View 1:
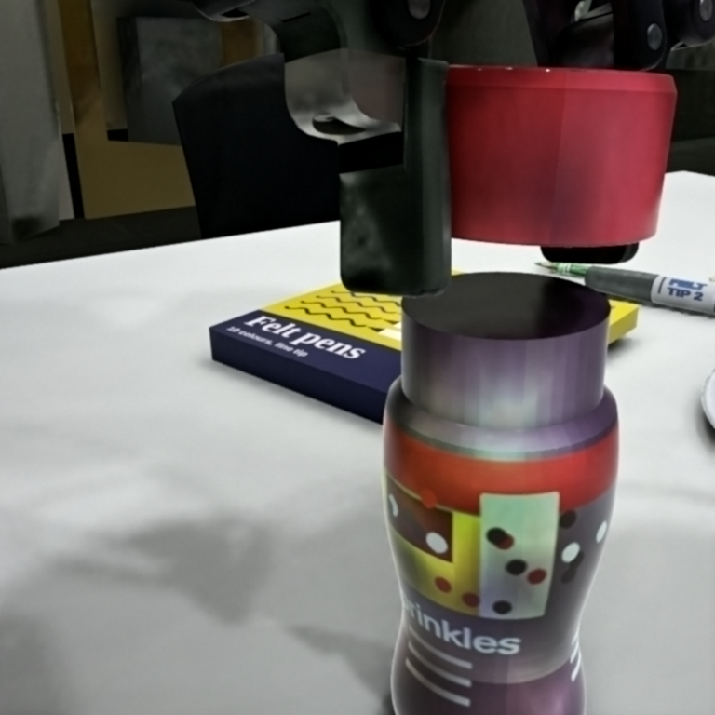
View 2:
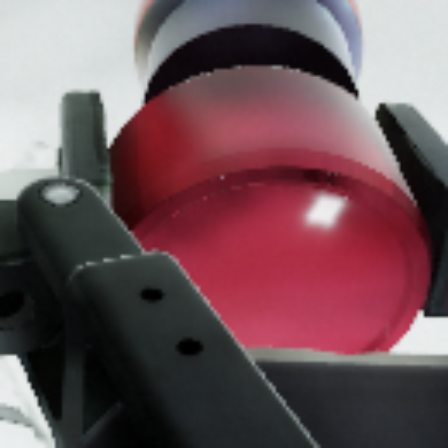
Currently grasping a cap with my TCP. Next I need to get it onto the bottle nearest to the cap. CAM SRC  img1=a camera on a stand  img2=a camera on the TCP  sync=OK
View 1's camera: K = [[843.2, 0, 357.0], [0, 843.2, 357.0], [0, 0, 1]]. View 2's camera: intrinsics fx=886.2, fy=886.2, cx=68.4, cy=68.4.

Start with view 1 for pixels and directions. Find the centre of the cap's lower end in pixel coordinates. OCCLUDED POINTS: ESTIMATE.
[516, 223]
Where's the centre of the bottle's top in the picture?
[504, 300]
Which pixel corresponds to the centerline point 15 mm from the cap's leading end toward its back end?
[524, 141]
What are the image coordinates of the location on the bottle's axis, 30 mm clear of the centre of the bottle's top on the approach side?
[511, 149]
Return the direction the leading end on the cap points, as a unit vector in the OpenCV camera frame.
[-0.03, 0.95, 0.30]
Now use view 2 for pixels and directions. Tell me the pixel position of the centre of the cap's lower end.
[241, 187]
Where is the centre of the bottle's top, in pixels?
[249, 119]
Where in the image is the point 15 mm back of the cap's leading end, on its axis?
[252, 242]
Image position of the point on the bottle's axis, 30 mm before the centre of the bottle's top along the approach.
[256, 222]
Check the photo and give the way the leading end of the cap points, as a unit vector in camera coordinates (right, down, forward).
[0.04, -0.50, 0.87]
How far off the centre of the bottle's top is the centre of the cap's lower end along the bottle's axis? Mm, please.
17 mm
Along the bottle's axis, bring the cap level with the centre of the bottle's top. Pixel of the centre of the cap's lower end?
[239, 133]
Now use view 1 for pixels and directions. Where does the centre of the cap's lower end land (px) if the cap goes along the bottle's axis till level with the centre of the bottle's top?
[512, 306]
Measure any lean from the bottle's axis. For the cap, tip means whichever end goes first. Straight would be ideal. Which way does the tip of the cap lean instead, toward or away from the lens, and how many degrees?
Toward the lens, 5°
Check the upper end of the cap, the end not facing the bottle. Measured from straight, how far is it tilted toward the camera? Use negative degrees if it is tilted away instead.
-5°
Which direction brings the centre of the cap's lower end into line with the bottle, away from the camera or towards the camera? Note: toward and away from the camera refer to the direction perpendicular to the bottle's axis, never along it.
Away
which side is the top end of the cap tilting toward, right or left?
right
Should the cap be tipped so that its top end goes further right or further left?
left
